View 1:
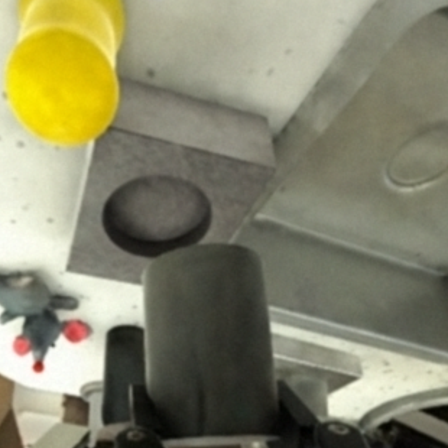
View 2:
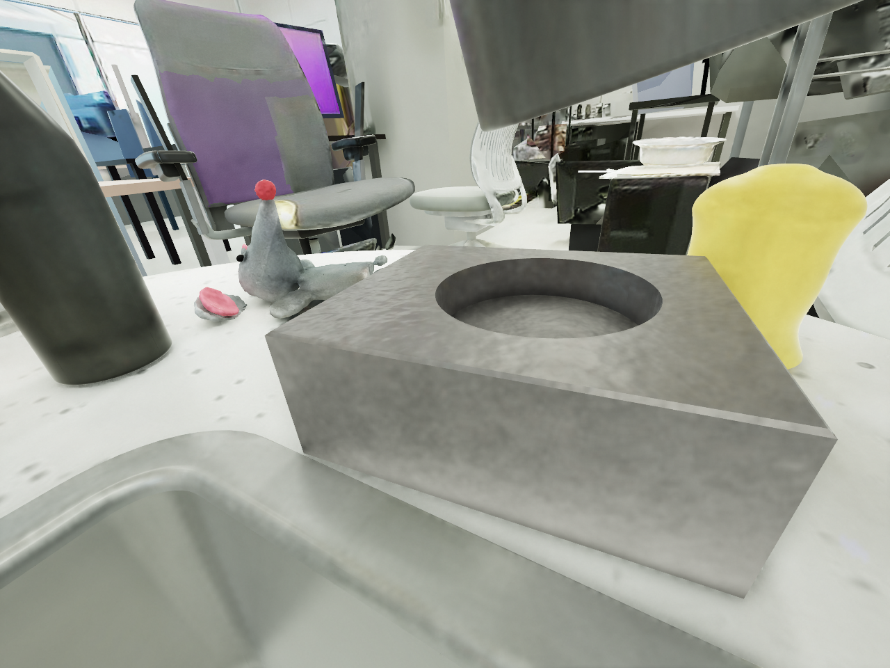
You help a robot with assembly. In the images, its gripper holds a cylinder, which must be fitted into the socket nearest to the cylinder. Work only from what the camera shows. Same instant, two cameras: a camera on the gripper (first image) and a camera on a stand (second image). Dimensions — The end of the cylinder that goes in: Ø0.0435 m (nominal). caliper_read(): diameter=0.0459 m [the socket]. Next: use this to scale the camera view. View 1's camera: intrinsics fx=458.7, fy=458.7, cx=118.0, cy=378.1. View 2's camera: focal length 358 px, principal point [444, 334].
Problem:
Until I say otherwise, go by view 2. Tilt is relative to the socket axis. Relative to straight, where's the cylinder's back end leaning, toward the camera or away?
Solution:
It's leaning toward the camera.

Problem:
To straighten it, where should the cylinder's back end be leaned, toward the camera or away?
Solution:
It should be leaned away from the camera.

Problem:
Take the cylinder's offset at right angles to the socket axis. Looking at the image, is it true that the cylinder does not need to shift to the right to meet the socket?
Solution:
Yes

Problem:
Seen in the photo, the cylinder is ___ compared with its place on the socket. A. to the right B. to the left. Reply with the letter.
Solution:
A

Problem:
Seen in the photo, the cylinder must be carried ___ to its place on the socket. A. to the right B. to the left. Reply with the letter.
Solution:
B

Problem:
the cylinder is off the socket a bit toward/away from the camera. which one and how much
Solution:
toward, 13.7 mm

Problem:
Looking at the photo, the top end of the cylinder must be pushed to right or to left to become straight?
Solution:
right

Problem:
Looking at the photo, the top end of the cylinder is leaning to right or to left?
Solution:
left
